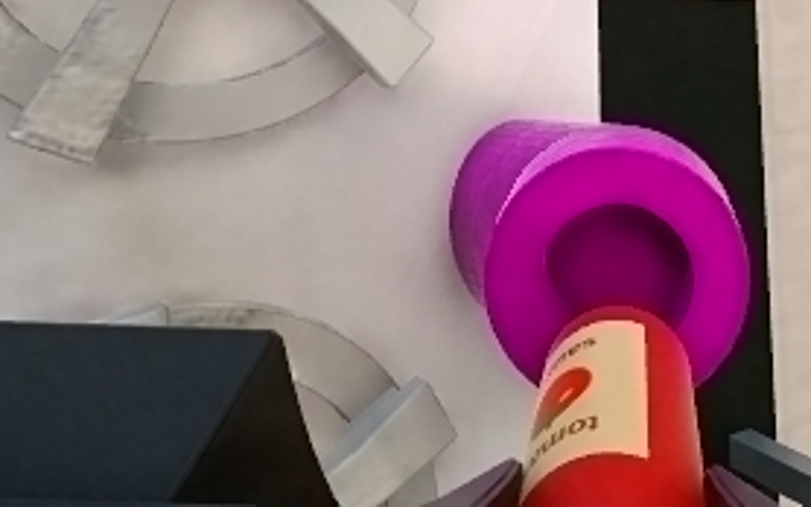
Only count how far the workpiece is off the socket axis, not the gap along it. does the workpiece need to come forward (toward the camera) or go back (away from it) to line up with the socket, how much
forward, 12.5 mm
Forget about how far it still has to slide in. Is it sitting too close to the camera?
No
